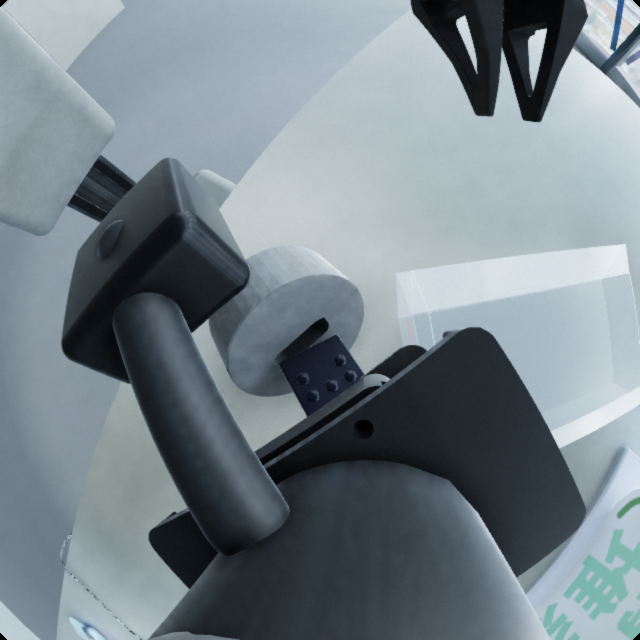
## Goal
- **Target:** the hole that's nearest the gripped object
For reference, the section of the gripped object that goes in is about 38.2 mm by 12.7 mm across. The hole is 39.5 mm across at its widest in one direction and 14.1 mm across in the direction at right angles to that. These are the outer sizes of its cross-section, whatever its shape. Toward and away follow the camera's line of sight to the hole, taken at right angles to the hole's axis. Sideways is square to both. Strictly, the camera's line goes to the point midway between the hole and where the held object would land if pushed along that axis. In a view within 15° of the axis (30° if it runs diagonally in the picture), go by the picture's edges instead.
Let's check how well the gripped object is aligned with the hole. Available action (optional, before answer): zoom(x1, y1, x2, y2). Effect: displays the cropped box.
zoom(240, 290, 370, 420)
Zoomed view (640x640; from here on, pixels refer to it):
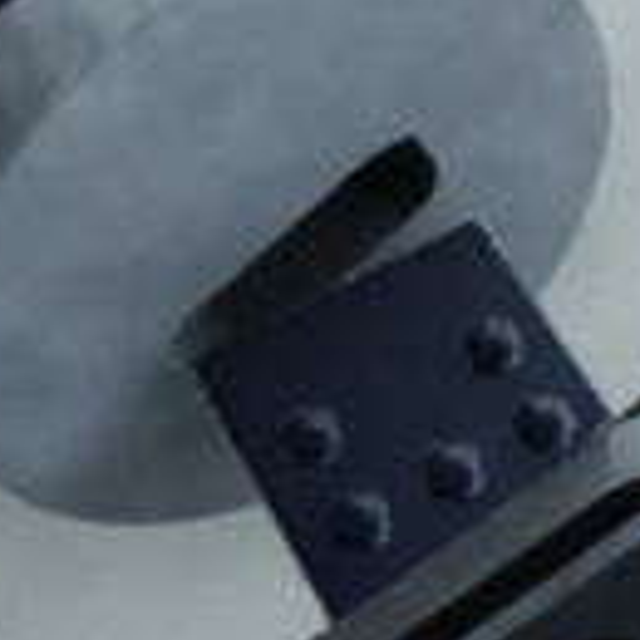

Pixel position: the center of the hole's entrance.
(304, 264)

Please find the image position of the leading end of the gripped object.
(337, 301)

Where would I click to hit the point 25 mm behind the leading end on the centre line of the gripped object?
(442, 473)

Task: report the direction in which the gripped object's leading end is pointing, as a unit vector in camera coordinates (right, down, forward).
[-0.48, -0.73, 0.49]

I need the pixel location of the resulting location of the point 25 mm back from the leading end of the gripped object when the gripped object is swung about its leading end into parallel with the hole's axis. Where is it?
(450, 448)

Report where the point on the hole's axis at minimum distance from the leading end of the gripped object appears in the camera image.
(325, 291)

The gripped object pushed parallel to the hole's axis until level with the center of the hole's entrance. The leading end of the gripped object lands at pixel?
(317, 275)

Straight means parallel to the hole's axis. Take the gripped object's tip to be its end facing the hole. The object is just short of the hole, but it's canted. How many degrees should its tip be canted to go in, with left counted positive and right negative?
+6°

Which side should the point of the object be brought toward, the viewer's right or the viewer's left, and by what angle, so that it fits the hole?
The viewer's left, 6°

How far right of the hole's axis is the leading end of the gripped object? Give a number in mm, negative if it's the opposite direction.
0.4

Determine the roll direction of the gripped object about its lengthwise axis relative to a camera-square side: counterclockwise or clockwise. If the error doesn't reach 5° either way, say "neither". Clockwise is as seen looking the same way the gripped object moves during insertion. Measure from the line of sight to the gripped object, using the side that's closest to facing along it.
clockwise

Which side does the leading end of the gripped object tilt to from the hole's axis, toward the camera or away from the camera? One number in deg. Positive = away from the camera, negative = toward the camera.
-10

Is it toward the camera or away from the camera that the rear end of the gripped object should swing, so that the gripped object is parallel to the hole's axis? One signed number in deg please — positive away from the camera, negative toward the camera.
-10

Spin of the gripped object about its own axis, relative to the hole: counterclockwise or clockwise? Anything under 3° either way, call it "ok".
clockwise

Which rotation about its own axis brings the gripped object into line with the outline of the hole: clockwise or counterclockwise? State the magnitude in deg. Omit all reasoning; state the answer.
counterclockwise, 21°

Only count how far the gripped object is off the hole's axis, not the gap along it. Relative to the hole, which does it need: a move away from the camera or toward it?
toward

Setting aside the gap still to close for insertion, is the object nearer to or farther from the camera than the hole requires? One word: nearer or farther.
farther
